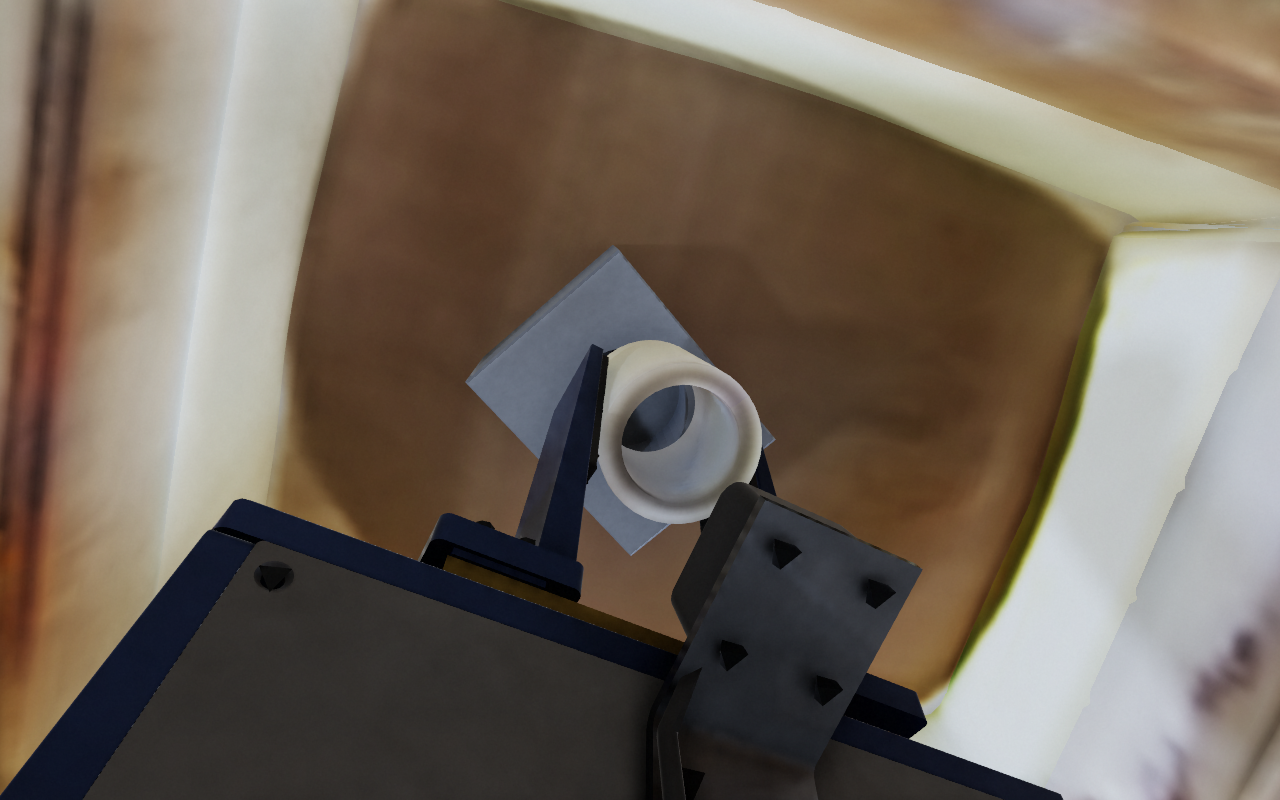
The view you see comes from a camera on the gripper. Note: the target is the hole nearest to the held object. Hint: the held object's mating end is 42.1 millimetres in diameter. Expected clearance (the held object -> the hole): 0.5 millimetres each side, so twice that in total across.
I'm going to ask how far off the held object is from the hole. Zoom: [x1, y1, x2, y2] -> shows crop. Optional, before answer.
[520, 290, 780, 550]
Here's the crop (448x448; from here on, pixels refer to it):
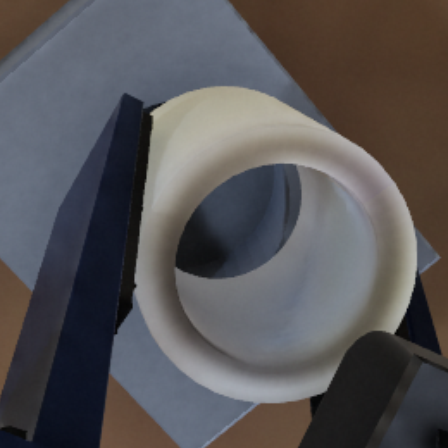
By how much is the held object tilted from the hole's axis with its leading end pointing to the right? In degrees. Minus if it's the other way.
-5
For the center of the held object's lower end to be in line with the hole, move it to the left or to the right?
left
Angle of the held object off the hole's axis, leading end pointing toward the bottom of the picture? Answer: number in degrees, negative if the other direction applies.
3
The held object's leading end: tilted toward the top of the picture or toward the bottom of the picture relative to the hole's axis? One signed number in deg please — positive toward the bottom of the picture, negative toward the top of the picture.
3
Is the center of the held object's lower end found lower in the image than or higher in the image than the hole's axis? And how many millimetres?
higher, 7.0 mm
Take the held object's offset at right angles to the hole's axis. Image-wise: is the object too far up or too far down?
Too far up
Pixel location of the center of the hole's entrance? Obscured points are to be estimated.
(185, 204)
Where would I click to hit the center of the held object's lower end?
(221, 199)
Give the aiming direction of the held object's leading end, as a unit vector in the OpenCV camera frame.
[-0.17, -0.20, 0.96]
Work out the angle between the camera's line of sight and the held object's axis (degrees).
16°
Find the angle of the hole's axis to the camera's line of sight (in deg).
16°
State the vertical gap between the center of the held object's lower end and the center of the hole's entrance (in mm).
22.4 mm
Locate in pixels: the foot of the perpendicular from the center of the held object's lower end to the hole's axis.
(192, 236)
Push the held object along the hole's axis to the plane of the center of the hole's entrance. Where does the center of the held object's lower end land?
(211, 170)
